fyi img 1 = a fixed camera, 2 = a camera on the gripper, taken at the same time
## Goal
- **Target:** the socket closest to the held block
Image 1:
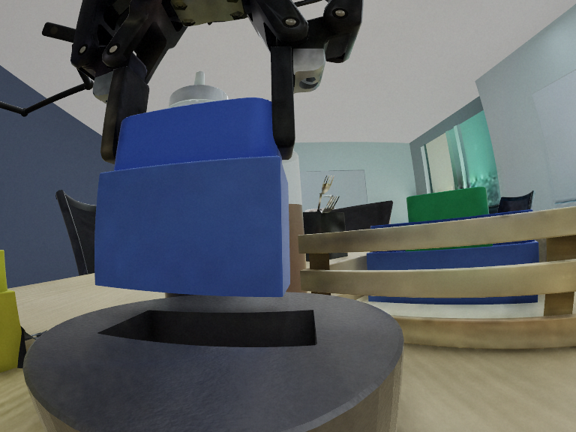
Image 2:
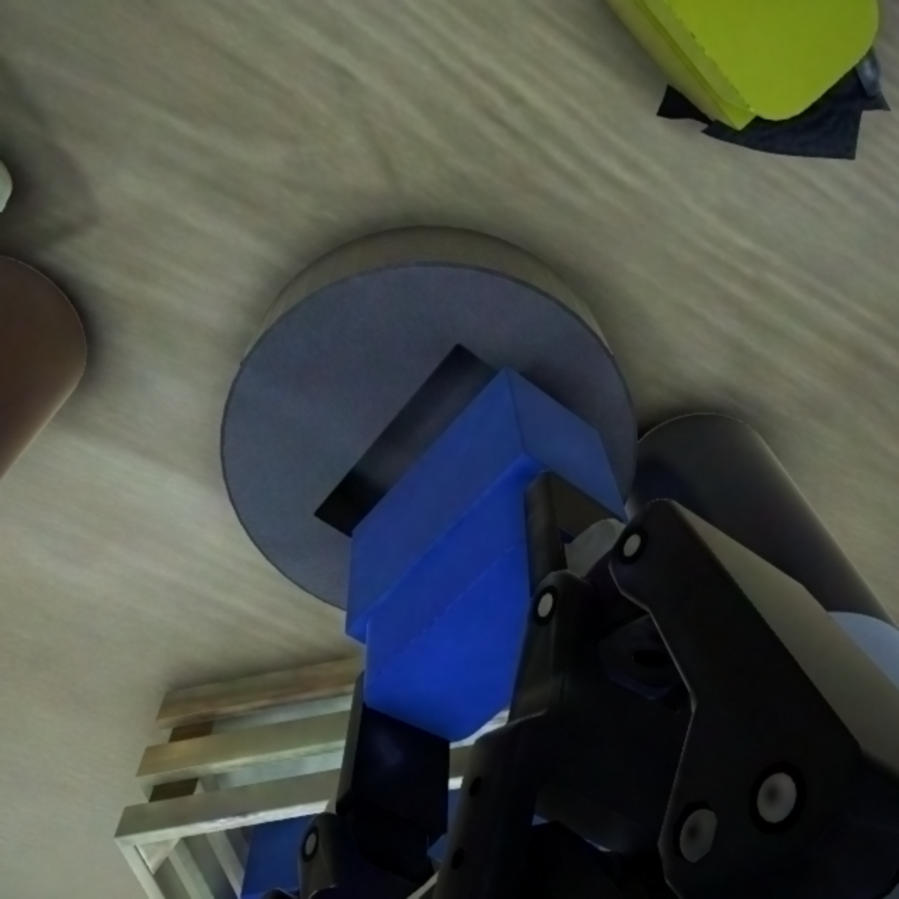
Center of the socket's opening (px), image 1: [209, 326]
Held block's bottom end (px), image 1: [193, 287]
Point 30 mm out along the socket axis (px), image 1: [200, 229]
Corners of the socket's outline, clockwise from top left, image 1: [96, 333], [148, 309], [313, 309], [317, 345]
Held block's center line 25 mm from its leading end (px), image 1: [193, 212]
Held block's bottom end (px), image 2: [471, 483]
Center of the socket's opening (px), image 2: [430, 465]
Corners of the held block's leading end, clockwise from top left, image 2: [506, 364], [599, 432], [442, 584], [351, 532]
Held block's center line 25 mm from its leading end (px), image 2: [478, 545]
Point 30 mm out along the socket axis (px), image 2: [432, 528]
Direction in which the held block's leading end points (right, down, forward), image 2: [-0.05, -0.54, 0.84]
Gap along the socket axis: 11.1 mm
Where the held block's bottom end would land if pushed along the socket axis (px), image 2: [469, 462]
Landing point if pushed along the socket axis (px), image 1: [197, 318]
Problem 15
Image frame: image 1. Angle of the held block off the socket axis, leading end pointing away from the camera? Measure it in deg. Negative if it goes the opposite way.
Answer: -1.9
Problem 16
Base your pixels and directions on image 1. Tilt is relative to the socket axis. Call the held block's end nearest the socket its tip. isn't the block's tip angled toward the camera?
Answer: yes
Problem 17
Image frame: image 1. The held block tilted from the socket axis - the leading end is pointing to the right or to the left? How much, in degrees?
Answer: 3.5° left
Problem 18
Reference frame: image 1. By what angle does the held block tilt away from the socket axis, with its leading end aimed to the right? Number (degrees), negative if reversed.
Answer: -3.5
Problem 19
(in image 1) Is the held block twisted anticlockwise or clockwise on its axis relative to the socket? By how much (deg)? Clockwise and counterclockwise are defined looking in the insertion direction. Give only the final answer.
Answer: 0.5° clockwise
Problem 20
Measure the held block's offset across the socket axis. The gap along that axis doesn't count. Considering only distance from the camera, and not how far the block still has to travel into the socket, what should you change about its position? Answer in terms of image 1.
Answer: Move it closer to the camera
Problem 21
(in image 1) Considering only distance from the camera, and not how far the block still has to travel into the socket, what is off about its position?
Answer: It is too far from the camera
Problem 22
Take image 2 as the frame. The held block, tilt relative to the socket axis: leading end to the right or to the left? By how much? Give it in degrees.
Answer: 0.7° left
